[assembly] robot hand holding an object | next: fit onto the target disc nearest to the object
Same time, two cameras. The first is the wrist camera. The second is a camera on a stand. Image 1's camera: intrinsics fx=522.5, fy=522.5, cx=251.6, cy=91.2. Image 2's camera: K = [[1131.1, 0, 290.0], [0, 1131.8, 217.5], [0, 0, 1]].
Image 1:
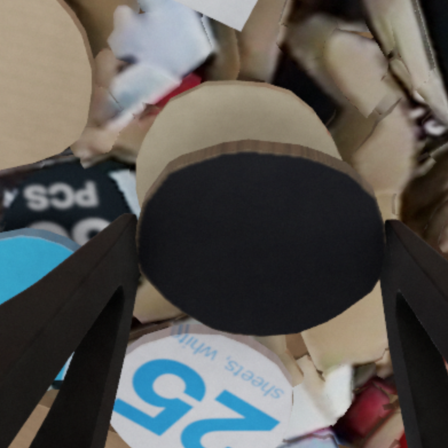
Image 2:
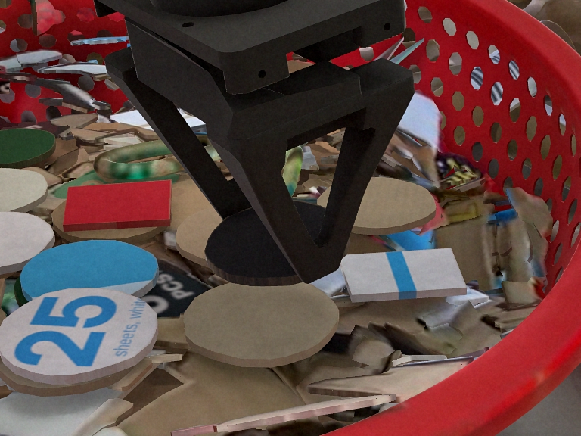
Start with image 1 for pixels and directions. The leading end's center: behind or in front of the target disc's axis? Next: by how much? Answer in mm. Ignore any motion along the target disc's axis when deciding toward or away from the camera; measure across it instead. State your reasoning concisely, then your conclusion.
Image 1: leading end at (260, 239), target disc at (237, 184)
Image 2: leading end at (278, 245), target disc at (260, 315)
Let g be the gap along the axis, d the offset away from image 1's camera, and s the offset to the right in image 1
s ≈ 6.4 mm
In image 1 it looks 11.4 mm out along the axis: 0.51 g + 0.86 d - 0.04 s = 11.4
In image 2 it looks 25.4 mm out along the axis: 0.85 g - 0.24 d - 0.47 s = 25.4
Solving: g = 31.9 mm, d = -5.4 mm
So: In front, 5.4 mm

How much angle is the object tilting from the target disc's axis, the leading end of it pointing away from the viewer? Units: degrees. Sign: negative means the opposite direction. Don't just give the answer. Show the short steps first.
Leading end at (260, 239)
10 mm back along its center line: (259, 274)
If it were straight, that would be at (260, 269)
The difference has a component of 4.8 px away from the viewer
At about 4.02 px/mm, that's 4.8 / 4.02 = 1.2 mm
Its tail end leans asin(1.2 / 10) = 7° that way, so its leading end points toward the viewer
So: -7

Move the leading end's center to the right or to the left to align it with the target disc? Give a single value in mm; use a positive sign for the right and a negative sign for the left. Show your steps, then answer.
Leading end at (260, 239), target disc at (237, 184)
Gap along the axis ≈ 31.9 mm
Pushed straight on, it lands at (261, 169)
Its miss has a component of 22.7 px to the right
Scale that way ≈ 3.57 px/mm
Offset = 22.7 / 3.57 = 6.4 mm
So: -6.4

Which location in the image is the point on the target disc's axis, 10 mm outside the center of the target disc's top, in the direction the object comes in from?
(235, 204)

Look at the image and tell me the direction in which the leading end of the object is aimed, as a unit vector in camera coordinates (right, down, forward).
[0.03, -0.46, 0.89]

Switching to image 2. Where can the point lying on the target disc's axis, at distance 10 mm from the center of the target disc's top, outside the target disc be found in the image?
(259, 293)

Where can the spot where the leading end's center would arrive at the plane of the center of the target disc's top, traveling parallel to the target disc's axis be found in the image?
(280, 319)

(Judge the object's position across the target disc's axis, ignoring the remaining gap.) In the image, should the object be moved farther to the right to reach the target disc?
No

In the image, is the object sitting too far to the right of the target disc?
Yes
